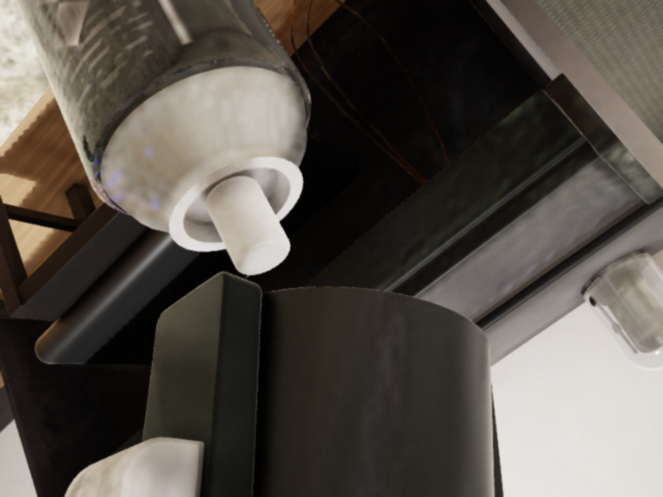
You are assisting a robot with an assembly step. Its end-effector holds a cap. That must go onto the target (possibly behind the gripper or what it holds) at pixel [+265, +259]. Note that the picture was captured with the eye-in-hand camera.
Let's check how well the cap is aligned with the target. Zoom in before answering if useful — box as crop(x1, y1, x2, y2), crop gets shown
crop(200, 117, 580, 497)
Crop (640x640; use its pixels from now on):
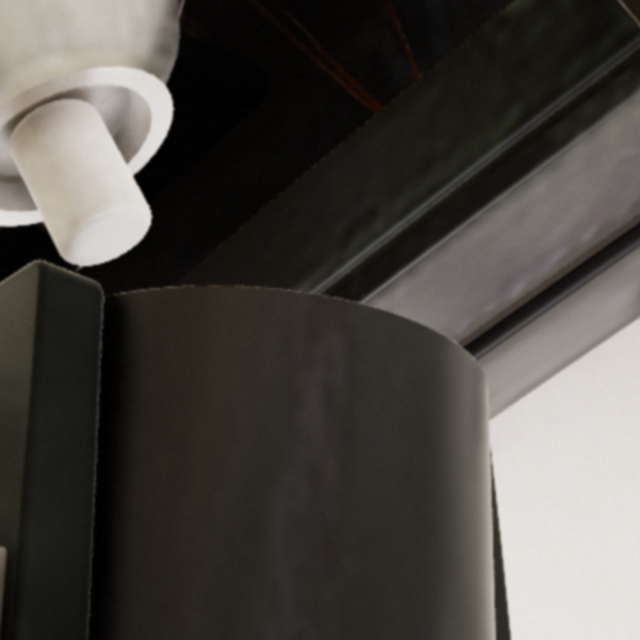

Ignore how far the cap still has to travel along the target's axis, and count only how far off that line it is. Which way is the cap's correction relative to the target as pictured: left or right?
Left

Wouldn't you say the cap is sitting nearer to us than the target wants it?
Yes

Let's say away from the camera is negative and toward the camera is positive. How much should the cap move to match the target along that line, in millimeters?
-0.8 mm

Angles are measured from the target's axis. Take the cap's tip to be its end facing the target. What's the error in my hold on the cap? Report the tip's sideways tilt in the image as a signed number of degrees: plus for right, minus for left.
30°

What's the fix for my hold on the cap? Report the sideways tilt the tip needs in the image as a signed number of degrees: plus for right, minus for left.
-30°

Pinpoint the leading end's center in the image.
(249, 385)

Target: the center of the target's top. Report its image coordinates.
(109, 240)

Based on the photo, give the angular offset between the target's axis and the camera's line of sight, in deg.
63 degrees

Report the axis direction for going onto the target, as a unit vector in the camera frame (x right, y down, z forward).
[-0.45, -0.78, 0.44]

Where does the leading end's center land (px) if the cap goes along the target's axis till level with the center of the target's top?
(155, 212)

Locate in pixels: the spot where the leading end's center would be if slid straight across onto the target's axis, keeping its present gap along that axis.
(200, 414)

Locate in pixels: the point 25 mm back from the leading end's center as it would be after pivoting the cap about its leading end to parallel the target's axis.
(362, 593)
